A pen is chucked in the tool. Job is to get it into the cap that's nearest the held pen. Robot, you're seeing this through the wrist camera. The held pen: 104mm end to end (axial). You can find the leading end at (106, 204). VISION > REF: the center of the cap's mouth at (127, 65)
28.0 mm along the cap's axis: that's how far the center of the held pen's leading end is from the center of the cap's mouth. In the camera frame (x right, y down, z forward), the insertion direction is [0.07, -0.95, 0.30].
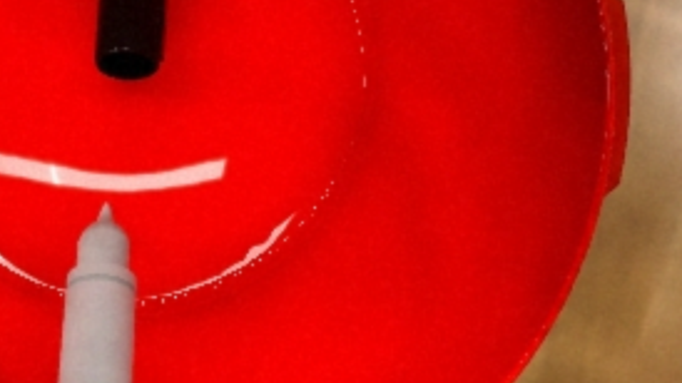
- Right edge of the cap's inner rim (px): (155, 67)
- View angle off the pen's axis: 57°
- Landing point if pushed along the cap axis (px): (116, 58)
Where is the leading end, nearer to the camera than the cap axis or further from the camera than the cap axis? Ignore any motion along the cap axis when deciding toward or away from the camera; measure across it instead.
Nearer
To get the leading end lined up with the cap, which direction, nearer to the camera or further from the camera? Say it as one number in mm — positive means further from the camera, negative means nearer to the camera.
3
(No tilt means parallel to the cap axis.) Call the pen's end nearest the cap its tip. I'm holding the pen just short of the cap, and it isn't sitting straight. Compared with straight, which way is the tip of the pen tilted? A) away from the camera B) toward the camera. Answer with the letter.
A
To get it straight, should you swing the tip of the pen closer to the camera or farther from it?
closer
